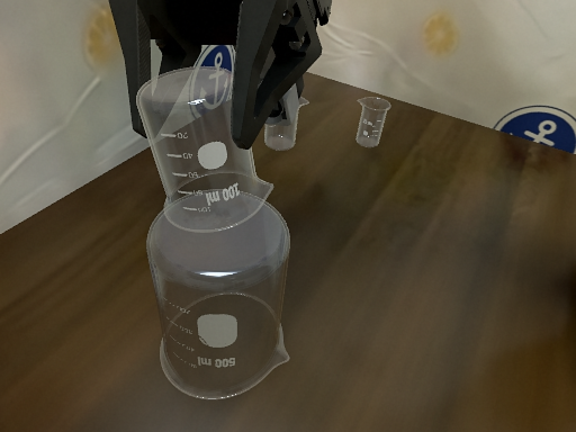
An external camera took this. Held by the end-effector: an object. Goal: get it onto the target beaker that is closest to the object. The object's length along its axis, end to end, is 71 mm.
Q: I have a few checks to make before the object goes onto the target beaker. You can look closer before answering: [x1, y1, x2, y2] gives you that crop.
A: [20, 20, 360, 360]
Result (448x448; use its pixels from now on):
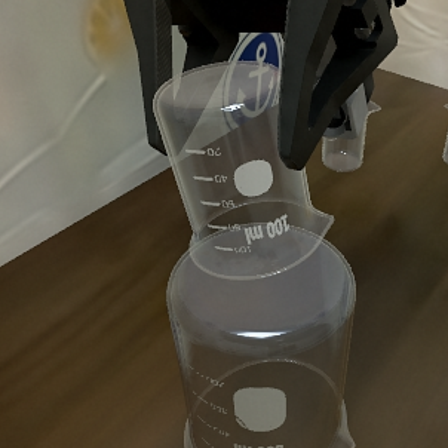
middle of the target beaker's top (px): [263, 272]
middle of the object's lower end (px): [262, 235]
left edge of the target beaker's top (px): [176, 275]
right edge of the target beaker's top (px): [346, 269]
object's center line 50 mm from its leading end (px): [238, 132]
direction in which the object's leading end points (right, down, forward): [0.09, 0.78, 0.62]
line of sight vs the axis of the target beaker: 47°
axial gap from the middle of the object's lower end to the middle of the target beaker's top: 18 mm
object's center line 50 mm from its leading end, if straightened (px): [260, 135]
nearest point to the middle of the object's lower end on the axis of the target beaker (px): [262, 242]
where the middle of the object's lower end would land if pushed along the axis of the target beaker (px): [263, 265]
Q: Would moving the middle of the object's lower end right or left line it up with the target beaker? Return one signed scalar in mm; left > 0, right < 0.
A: 0
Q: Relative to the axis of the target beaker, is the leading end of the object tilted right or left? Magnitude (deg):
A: right, 9°
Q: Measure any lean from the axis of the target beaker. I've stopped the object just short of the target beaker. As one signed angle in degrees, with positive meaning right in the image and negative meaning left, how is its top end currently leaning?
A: -9°
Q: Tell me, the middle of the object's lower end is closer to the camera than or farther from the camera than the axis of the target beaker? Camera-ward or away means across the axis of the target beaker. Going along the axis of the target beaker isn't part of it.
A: farther
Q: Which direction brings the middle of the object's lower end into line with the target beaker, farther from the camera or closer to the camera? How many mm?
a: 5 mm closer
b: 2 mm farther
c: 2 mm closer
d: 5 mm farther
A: a
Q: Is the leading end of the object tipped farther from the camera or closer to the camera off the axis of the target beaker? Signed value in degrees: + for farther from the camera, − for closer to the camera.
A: -4
